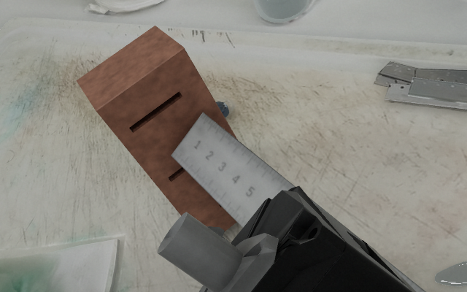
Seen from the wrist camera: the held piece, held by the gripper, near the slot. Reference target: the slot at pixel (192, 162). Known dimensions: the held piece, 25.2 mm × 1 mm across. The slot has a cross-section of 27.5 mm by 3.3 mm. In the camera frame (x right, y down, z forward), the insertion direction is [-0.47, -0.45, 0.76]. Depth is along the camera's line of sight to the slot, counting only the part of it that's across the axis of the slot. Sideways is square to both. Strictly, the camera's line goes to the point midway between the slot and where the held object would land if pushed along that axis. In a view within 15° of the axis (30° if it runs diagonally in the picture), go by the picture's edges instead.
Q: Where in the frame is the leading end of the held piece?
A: (187, 134)
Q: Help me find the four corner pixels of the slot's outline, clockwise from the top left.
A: (167, 177), (212, 143), (215, 148), (171, 182)
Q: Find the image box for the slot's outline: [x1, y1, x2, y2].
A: [167, 143, 215, 182]
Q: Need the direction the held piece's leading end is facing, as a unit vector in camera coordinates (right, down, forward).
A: [-0.57, -0.47, 0.67]
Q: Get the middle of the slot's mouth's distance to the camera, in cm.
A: 24.1 cm
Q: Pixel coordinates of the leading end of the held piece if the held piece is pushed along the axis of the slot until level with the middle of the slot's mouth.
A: (184, 131)
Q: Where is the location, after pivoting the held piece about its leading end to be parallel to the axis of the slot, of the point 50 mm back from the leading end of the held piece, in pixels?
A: (238, 190)
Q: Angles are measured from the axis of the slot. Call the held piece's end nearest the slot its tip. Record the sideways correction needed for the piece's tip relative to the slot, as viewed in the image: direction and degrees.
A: Right, 3.8°
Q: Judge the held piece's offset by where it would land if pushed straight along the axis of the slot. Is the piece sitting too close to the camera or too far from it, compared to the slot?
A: Too close
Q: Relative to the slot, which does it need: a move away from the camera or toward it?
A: away
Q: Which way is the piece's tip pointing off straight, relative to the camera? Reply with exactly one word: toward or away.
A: toward
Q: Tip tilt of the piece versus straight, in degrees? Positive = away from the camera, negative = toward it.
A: -6.5°
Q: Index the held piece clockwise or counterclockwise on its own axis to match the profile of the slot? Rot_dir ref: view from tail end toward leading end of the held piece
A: Clockwise
